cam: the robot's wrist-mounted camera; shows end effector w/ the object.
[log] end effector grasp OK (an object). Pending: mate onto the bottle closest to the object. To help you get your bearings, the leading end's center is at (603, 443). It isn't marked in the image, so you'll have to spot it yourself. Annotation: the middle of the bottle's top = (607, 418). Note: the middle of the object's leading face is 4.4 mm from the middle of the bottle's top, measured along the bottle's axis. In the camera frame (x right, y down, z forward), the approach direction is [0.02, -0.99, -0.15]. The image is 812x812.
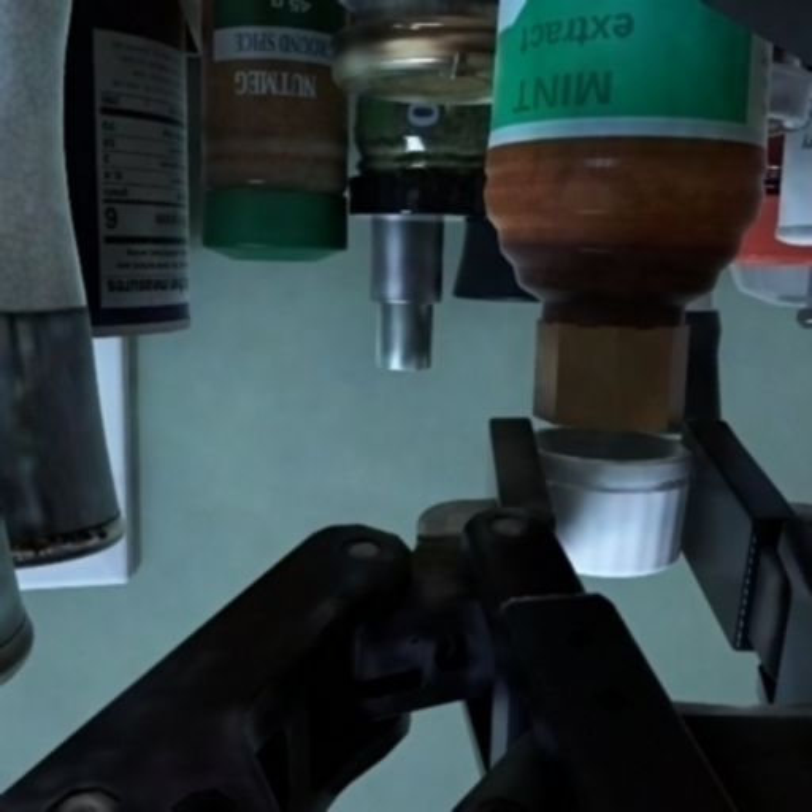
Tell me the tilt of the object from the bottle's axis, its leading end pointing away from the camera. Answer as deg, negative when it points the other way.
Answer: -1.4
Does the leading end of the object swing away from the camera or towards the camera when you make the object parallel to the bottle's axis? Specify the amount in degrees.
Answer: 1.4° away
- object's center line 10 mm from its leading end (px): (600, 499)
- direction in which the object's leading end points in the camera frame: [0.02, -0.98, -0.18]
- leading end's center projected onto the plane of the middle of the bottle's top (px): (605, 417)
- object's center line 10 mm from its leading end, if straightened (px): (600, 500)
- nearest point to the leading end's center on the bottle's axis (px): (605, 444)
